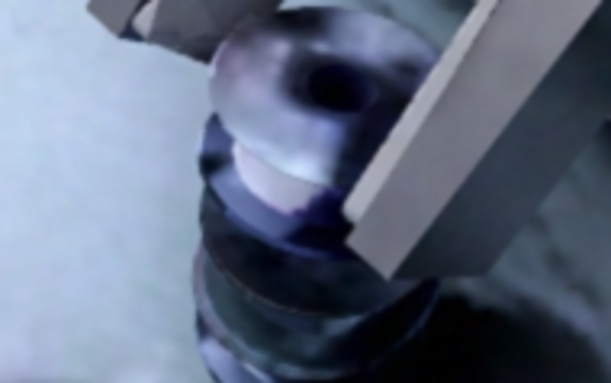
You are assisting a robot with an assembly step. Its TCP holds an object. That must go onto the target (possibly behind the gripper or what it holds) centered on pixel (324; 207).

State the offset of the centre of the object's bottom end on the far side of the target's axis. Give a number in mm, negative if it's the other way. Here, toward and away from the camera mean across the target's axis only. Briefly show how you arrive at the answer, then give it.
Bottom at x=324, y=166, target at x=324, y=207
Gap along the axis ≈ 5.4 mm
Pushed straight on, it lands at x=323, y=203
Its miss has a component of 4.4 px farther from the camera
Scale that way ≈ 9.35 px/mm
Offset = 4.4 / 9.35 = 0.5 mm
Final answer: 0.5
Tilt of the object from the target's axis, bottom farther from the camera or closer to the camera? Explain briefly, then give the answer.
Bottom at x=324, y=166
10 mm back along its center line: x=344, y=79
If it were straight, that would be at x=327, y=91
The difference has a component of 14.0 px farther from the camera
At about 9.45 px/mm, that's 14.0 / 9.45 = 1.5 mm
Its back end leans asin(1.5 / 10) = 9° that way, so its bottom points closer to the camera
Final answer: Closer
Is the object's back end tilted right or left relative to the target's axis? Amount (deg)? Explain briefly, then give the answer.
Bottom at x=324, y=166
10 mm back along its center line: x=344, y=79
If it were straight, that would be at x=327, y=91
The difference has a component of 16.3 px right
At about 12.3 px/mm, that's 16.3 / 12.3 = 1.3 mm
Its back end leans asin(1.3 / 10) = 7° that way, so its bottom points left
Final answer: 7 deg right
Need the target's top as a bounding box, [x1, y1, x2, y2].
[200, 110, 450, 315]
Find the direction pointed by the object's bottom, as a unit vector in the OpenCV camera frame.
[-0.16, 0.78, 0.60]
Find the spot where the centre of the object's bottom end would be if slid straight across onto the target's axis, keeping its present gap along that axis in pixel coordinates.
x=326, y=170
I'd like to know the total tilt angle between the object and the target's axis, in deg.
11
